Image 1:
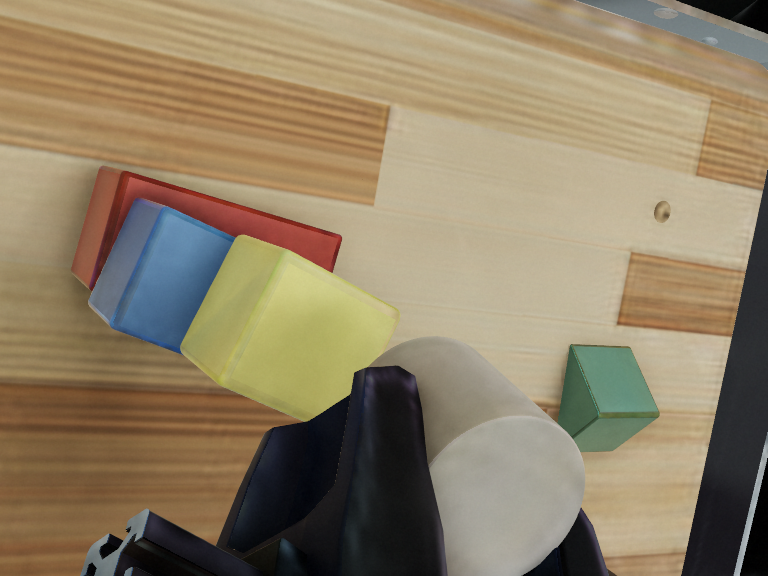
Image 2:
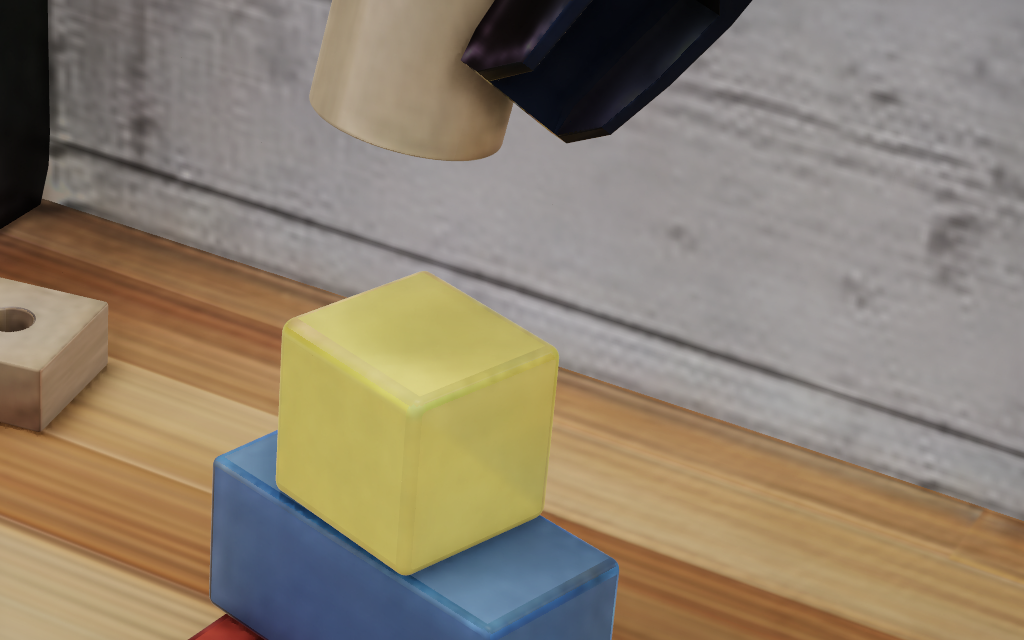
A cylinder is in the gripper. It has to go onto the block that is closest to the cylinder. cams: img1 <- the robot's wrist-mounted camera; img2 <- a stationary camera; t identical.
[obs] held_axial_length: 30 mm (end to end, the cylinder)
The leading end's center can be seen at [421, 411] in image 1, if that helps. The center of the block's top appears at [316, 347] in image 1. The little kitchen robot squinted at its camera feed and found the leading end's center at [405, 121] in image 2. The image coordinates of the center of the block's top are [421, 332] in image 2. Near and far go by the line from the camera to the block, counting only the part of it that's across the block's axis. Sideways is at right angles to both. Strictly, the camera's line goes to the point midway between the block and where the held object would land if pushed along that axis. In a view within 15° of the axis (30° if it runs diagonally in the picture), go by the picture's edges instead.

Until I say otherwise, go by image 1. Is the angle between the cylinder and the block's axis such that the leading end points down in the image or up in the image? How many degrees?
12° up

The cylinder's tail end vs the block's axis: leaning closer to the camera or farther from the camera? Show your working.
Leading end at [421, 411]
20 mm back along its center line: [470, 470]
If it were straight, that would be at [487, 449]
The difference has a component of 3.1 px closer to the camera
At about 5.14 px/mm, that's 3.1 / 5.14 = 0.6 mm
Its tail end leans asin(0.6 / 20) = 2° that way, so its leading end points farther from the camera
=> closer

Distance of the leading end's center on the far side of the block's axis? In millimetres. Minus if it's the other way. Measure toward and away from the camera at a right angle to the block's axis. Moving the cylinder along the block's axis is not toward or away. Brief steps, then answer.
Image 1: leading end at [421, 411], block at [316, 347]
Image 2: leading end at [405, 121], block at [421, 332]
Let g be the gap along the axis, d the offset away from image 1's camera, and s the offset downward in image 1
s ≈ 0.8 mm
In image 1 it looks 20.9 mm out along the axis: 0.46 g + 0.89 d = 20.9
In image 2 it looks 29.6 mm out along the axis: 0.87 g + 0.38 d + 0.32 s = 29.6
Solving: g = 30.3 mm, d = 7.8 mm
=> +7.8

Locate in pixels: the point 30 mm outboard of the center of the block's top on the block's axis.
[389, 387]

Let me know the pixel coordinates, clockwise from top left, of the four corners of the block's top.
[287, 249], [406, 313], [344, 438], [218, 384]

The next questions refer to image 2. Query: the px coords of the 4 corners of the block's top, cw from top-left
[279, 318], [426, 264], [563, 346], [415, 406]

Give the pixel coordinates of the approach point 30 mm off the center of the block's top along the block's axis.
[434, 146]

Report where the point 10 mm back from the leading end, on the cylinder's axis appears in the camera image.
[422, 56]

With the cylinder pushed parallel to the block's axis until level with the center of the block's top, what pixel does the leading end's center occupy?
[393, 308]

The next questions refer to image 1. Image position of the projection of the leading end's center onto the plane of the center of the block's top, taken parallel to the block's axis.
[344, 368]

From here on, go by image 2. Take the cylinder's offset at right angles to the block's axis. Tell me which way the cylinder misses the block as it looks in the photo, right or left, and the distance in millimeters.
Left, 4.4 millimeters

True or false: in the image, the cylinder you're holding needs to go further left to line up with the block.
False
